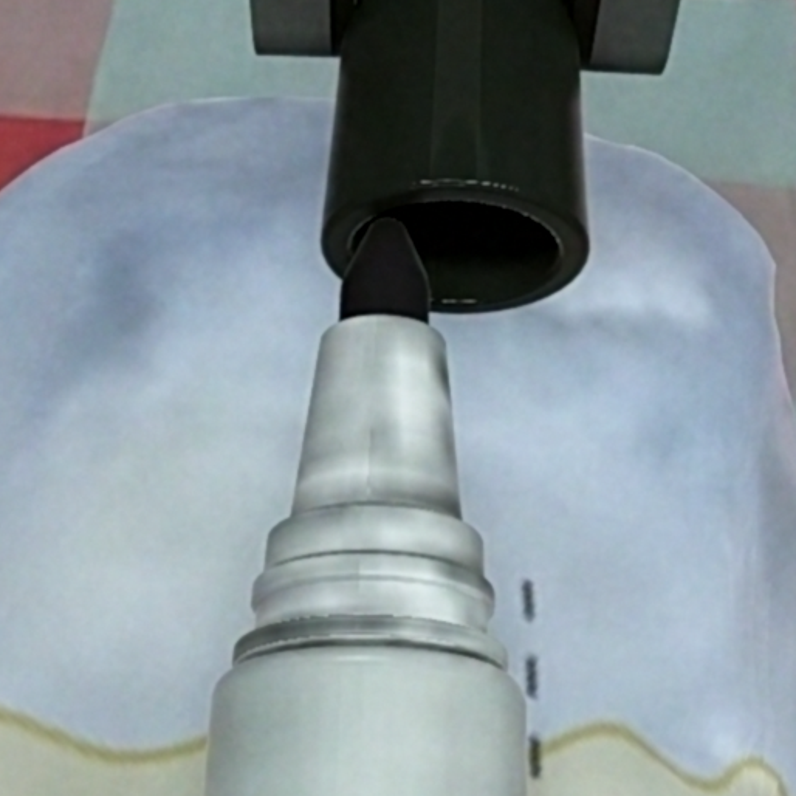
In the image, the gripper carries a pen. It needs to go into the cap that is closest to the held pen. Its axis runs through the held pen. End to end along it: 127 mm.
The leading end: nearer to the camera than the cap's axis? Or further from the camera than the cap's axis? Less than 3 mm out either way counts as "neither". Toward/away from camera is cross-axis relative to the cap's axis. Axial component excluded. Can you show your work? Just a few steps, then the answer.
Leading end at (387, 223), cap at (455, 255)
Gap along the axis ≈ 0.2 mm
Pushed straight in, it lands at (387, 221)
Its miss has a component of 32.0 px nearer to the camera
Scale that way ≈ 8.22 px/mm
Offset = 32.0 / 8.22 = 3.9 mm
So: Nearer

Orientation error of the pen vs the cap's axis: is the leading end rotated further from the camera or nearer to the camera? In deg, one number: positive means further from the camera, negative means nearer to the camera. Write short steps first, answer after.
Leading end at (387, 223)
30 mm back along its center line: (368, 755)
If it were straight, that would be at (361, 753)
The difference has a component of 1.3 px further from the camera
At about 4.39 px/mm, that's 1.3 / 4.39 = 0.3 mm
Its rear end leans asin(0.3 / 30) = 1° that way, so its leading end points nearer to the camera
So: -1

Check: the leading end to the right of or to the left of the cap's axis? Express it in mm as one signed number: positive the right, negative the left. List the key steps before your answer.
Leading end at (387, 223), cap at (455, 255)
Gap along the axis ≈ 0.2 mm
Pushed straight in, it lands at (387, 221)
Its miss has a component of 68.5 px to the left
Scale that way ≈ 16.84 px/mm
Offset = 68.5 / 16.84 = 4.1 mm
So: -4.1

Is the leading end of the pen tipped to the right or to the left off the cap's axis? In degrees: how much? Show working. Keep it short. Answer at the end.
Leading end at (387, 223)
30 mm back along its center line: (368, 755)
If it were straight, that would be at (361, 753)
The difference has a component of 6.9 px to the right
At about 20.37 px/mm, that's 6.9 / 20.37 = 0.3 mm
Its rear end leans asin(0.3 / 30) = 1° that way, so its leading end points to the left
So: Left, 1 degree

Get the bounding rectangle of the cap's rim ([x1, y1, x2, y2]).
[350, 202, 559, 303]

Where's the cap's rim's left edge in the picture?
(349, 251)

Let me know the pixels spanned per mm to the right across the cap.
16.5

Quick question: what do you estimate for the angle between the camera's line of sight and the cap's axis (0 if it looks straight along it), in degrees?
61 degrees

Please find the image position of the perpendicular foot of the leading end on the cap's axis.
(454, 258)
